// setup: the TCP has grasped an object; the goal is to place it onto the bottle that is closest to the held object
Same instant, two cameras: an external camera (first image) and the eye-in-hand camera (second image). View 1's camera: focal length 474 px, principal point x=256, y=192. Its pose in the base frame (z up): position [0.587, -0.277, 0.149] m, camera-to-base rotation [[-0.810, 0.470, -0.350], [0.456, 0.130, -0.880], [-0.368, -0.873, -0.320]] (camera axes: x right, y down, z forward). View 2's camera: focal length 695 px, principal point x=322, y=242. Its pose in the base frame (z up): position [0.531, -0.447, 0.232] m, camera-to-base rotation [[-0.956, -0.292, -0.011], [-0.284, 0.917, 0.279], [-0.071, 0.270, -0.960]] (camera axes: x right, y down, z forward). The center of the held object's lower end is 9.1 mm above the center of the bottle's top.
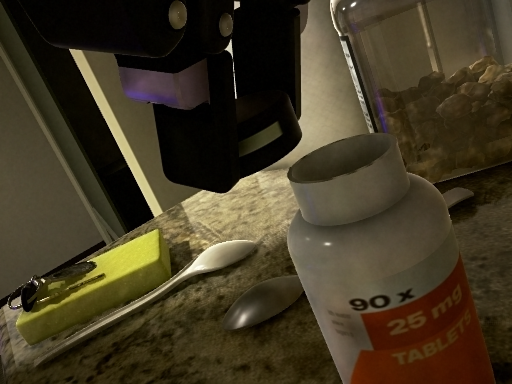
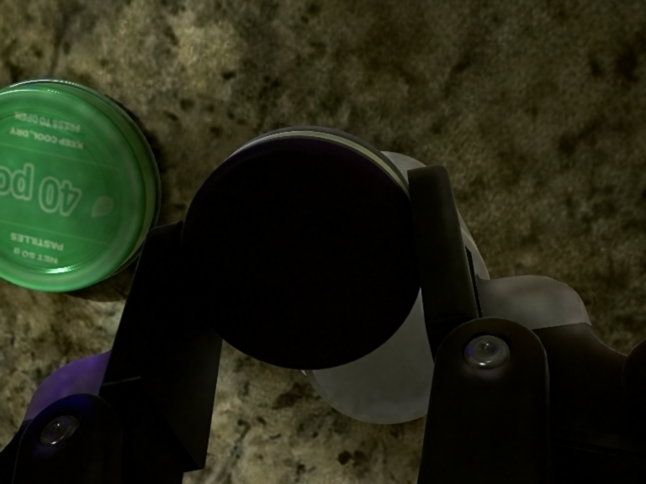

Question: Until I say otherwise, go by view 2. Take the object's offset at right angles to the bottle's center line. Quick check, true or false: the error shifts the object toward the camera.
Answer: True

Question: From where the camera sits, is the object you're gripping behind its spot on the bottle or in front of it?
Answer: In front
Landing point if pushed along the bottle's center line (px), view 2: x=314, y=224
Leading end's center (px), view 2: x=309, y=236
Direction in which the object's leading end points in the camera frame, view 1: [0.36, 0.86, 0.37]
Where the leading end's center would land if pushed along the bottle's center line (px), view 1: x=253, y=181

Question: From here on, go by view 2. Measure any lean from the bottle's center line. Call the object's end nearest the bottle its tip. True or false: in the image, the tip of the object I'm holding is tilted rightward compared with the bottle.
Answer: True
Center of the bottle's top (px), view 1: x=340, y=156
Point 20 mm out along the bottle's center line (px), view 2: x=385, y=397
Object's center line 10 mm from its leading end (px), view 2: x=302, y=254
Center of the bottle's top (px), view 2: x=384, y=348

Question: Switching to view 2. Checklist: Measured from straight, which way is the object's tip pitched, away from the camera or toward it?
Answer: The tip is pitched 3° toward the camera.

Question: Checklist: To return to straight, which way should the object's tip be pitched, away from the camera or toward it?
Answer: The tip should be pitched 3° away from the camera.
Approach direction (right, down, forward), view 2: [0.07, -0.27, 0.96]
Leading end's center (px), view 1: x=243, y=155
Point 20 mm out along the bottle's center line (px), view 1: x=318, y=94
